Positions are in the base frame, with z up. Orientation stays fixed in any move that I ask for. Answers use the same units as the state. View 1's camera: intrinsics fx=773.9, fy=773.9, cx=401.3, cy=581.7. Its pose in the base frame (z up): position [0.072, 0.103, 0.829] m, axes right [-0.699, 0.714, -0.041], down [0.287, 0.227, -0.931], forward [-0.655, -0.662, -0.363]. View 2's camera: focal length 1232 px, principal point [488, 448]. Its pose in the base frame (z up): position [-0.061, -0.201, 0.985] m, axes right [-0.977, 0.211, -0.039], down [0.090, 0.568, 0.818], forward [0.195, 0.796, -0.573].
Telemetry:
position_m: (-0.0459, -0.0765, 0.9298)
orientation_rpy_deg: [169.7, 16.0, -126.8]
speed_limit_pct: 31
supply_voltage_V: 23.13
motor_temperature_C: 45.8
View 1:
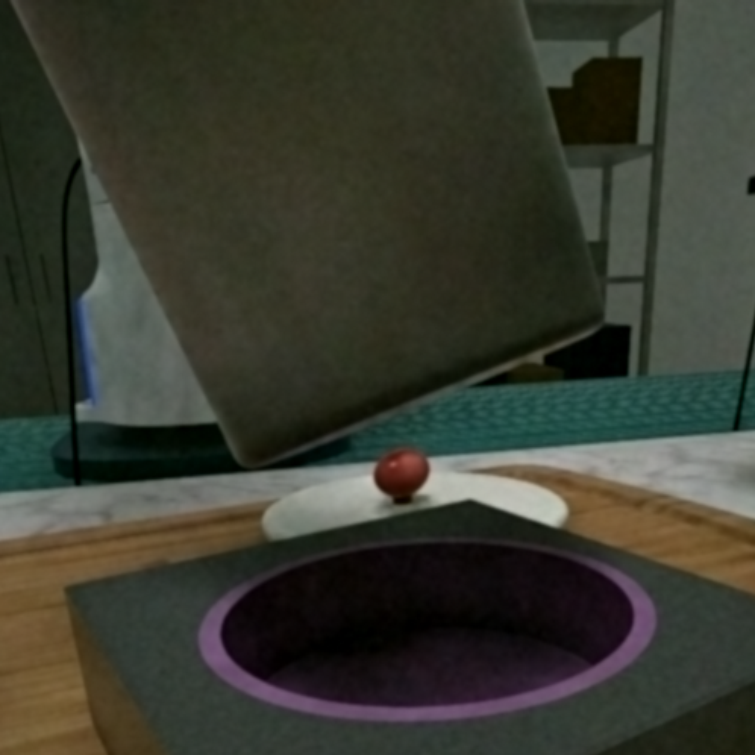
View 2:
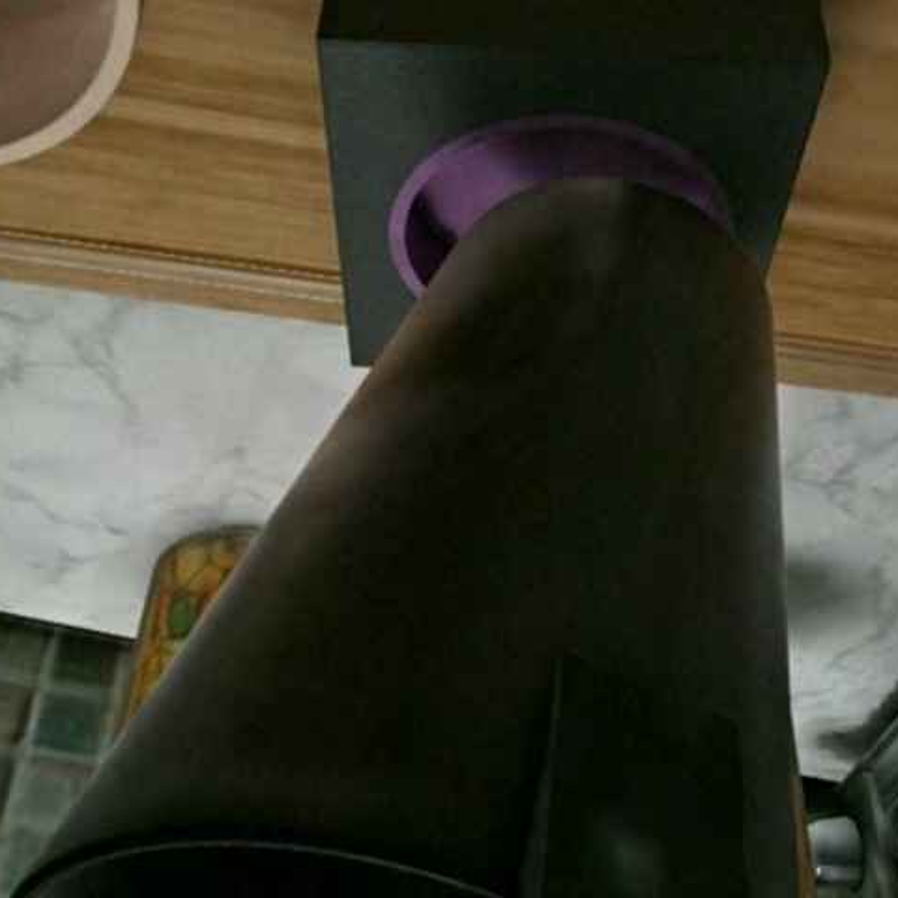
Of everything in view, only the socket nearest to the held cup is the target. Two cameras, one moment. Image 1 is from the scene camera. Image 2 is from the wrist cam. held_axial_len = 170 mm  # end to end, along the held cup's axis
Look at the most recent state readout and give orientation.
[169.7, 16.0, -126.8]
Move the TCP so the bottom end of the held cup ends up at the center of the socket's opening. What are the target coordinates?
(-0.0346, -0.0665, 0.8947)
